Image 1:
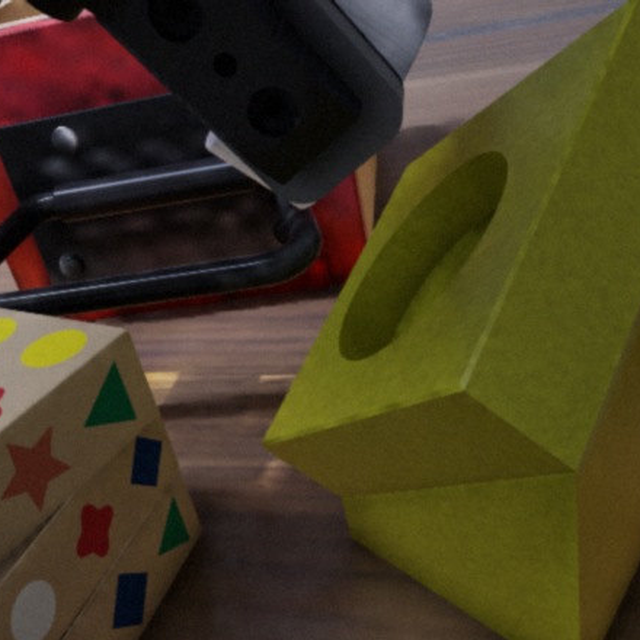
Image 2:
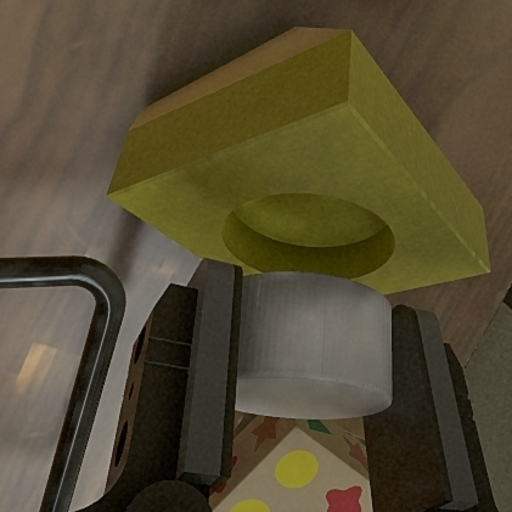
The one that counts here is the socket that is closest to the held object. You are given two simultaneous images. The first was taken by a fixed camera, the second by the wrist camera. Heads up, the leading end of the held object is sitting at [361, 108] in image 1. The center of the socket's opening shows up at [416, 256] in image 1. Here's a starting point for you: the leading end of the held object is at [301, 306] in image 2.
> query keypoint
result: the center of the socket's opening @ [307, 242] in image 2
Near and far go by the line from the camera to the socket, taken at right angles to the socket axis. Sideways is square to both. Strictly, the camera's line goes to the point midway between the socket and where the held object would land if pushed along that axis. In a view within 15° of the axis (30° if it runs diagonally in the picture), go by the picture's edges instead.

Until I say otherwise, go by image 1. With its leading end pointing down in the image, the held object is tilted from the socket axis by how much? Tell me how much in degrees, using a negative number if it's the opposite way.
-4
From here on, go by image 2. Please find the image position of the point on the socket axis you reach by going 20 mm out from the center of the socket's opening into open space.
[301, 319]
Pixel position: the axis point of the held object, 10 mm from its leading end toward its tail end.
[298, 355]
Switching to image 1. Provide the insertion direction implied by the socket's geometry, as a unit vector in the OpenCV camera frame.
[0.80, 0.53, 0.28]
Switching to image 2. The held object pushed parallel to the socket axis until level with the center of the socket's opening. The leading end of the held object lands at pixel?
[309, 214]
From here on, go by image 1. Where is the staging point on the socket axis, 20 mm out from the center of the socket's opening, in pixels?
[324, 186]
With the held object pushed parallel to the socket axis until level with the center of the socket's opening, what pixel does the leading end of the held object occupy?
[465, 193]
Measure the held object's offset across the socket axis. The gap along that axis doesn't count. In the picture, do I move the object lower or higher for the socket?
Move it lower in the picture.
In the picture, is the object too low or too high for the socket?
It's too high in the picture.
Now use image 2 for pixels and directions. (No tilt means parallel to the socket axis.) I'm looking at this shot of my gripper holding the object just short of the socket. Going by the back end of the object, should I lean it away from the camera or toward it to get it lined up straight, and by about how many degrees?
Toward the camera, 4°
